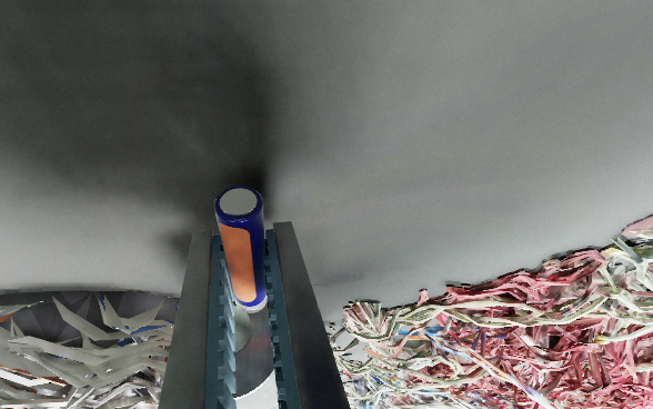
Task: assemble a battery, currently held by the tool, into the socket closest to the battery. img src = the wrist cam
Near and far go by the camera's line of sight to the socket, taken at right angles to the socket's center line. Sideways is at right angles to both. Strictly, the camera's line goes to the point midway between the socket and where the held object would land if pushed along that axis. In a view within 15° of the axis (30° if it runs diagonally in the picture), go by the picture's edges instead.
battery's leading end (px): [251, 298]
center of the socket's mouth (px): [229, 328]
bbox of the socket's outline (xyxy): [206, 305, 251, 354]
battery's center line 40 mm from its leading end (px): [240, 215]
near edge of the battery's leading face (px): [258, 313]
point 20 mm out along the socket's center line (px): [213, 301]
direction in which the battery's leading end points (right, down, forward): [0.05, 0.74, 0.67]
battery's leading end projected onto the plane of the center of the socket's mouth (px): [251, 300]
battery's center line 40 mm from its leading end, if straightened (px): [225, 223]
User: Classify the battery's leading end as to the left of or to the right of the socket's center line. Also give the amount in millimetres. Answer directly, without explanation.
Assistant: right, 9.8 mm
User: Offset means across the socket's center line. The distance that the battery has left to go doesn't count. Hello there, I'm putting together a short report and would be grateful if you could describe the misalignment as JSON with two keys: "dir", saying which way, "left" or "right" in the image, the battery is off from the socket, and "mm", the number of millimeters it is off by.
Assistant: {"dir": "right", "mm": 9.8}
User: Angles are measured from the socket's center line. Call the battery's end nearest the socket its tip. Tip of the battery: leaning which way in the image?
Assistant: Left
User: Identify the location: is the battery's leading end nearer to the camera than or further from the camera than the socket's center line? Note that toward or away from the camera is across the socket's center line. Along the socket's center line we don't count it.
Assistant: further
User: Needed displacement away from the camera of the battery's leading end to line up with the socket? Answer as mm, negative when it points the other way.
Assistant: -4.1
